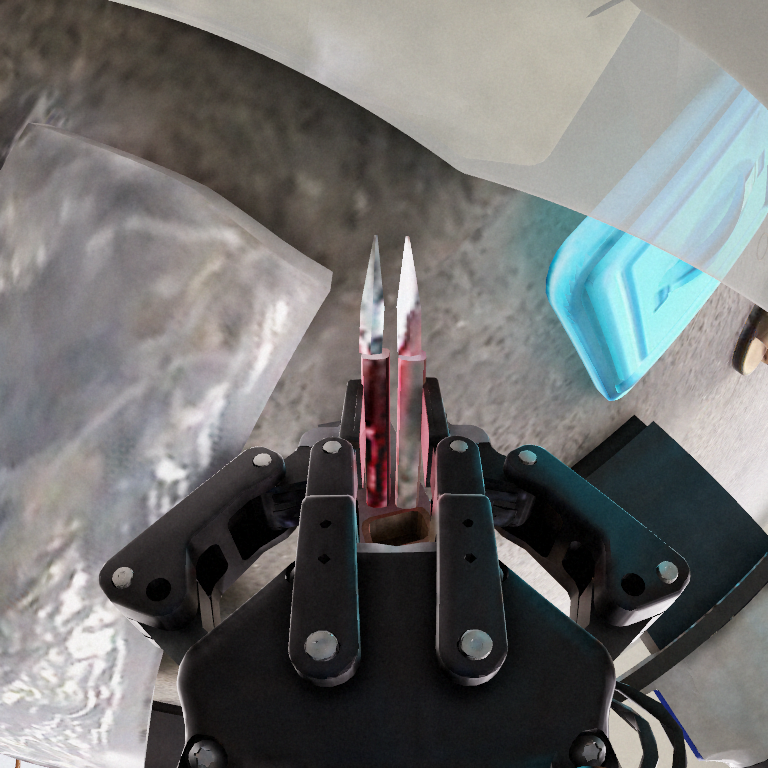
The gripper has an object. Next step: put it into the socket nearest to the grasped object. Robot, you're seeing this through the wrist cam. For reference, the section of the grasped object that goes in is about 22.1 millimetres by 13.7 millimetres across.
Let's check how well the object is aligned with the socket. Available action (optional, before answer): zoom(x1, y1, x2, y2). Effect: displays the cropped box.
zoom(260, 280, 560, 580)
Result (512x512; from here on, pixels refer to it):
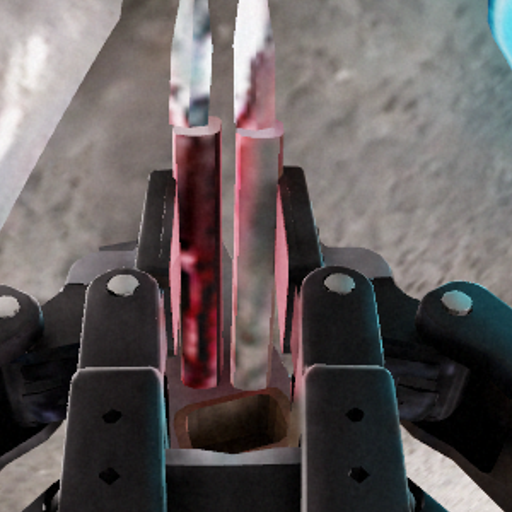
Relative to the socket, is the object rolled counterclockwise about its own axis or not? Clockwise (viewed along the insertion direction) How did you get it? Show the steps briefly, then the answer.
Across its leading end, its midline runs from (182, 372) to (270, 373)
Matched to the socket, that would run from (184, 380) to (267, 365)
So it's rolled about 18° clockwise
Final answer: no
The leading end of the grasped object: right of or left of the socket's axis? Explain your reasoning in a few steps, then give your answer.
Leading end at (226, 373), socket at (236, 425)
Gap along the axis ≈ 3.0 mm
Pushed straight in, it lands at (226, 380)
Its miss has a component of 11.4 px left
Scale that way ≈ 4.1 px/mm
Offset = 11.4 / 4.1 = 2.8 mm
Final answer: left
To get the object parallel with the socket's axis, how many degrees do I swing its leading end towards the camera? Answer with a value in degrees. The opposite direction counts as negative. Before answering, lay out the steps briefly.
Leading end at (226, 373)
50 mm back along its center line: (228, 186)
If it were straight, that would be at (228, 211)
The difference has a component of 29.2 px away from the camera
At about 2.8 px/mm, that's 29.2 / 2.8 = 10.4 mm
Its tail end leans asin(10.4 / 50) = 12° that way, so its leading end points towards the camera
Final answer: -12
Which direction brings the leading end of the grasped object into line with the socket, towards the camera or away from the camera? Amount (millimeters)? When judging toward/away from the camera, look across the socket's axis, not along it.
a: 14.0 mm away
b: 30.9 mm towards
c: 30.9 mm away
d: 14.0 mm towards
d
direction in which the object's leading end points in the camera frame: [0.00, 0.93, 0.37]
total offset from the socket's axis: 14.3 mm
